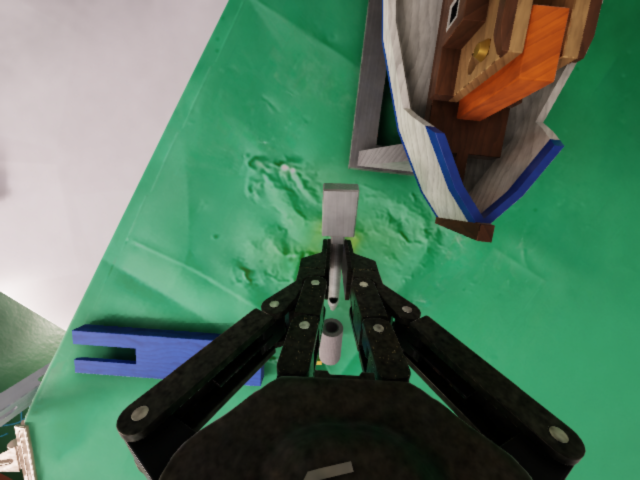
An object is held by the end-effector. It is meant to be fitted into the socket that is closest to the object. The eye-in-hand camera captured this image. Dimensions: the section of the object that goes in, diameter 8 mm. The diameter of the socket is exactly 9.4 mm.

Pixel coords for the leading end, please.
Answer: (332, 309)
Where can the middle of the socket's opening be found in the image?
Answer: (331, 327)
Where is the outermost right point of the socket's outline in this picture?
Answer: (337, 327)
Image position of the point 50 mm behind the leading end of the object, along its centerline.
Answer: (336, 257)
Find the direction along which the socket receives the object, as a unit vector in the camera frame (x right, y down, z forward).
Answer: [-0.02, 0.84, 0.54]
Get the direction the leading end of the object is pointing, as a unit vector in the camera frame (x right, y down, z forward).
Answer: [-0.02, 0.81, 0.59]
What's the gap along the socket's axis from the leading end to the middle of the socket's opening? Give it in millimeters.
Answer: 15.2 mm
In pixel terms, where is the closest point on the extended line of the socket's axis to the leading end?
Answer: (332, 313)
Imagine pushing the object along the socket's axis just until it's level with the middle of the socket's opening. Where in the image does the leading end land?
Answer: (331, 323)
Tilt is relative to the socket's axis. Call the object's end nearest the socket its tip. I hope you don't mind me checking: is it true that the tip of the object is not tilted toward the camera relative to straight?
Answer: Yes
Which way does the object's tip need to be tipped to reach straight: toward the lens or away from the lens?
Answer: Toward the lens, by 4°.
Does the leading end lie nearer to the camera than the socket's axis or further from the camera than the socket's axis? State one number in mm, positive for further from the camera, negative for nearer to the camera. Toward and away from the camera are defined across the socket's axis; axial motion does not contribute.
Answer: 4.1
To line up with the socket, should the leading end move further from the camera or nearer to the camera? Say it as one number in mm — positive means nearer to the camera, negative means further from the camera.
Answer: 4.1
